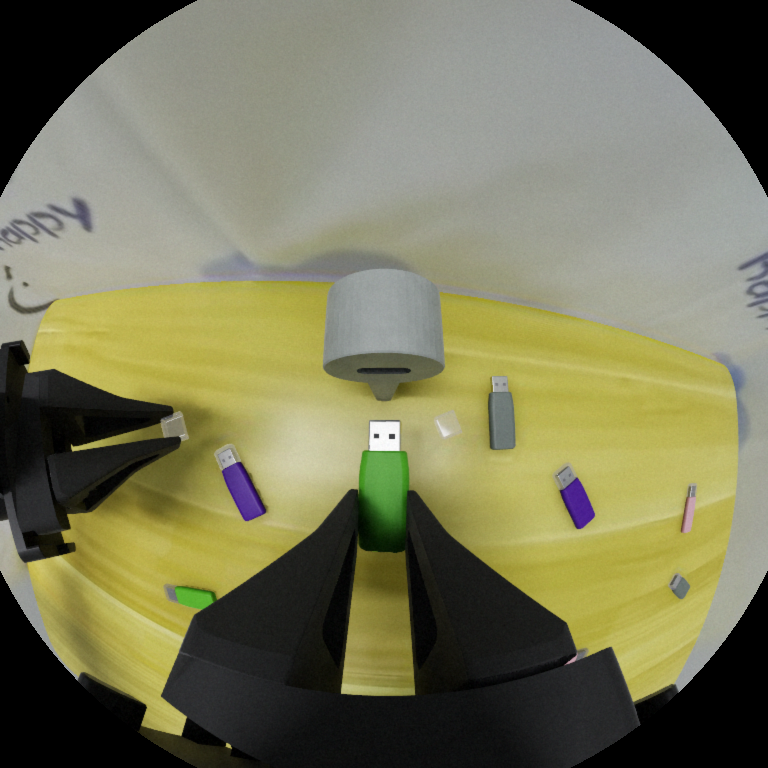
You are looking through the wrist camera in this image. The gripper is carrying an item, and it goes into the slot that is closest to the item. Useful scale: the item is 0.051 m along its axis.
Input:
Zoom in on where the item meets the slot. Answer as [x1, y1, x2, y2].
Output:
[220, 300, 500, 580]
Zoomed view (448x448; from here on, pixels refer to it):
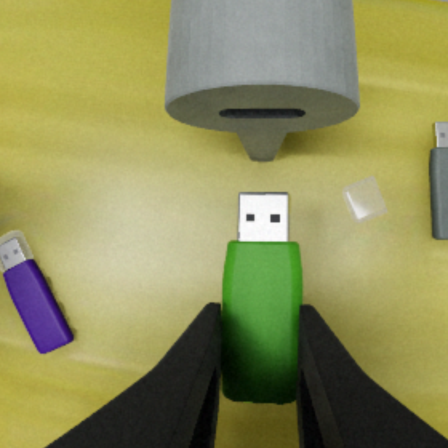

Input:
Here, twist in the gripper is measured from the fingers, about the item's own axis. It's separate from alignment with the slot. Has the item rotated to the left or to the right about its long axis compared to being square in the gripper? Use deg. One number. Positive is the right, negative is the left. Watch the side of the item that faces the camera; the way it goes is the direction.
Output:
-9

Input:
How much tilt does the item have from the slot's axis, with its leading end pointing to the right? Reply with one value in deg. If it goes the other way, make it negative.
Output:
1

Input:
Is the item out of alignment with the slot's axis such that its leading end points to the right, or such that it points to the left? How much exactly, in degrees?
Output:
1° right

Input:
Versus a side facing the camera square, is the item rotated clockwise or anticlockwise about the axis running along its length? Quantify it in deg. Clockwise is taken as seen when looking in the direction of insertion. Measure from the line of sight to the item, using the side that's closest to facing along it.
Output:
8° anticlockwise
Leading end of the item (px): (264, 192)
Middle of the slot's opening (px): (262, 113)
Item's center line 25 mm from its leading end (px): (262, 298)
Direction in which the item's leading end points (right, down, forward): [0.02, -0.98, 0.21]
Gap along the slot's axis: 19.3 mm
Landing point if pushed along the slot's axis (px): (264, 113)
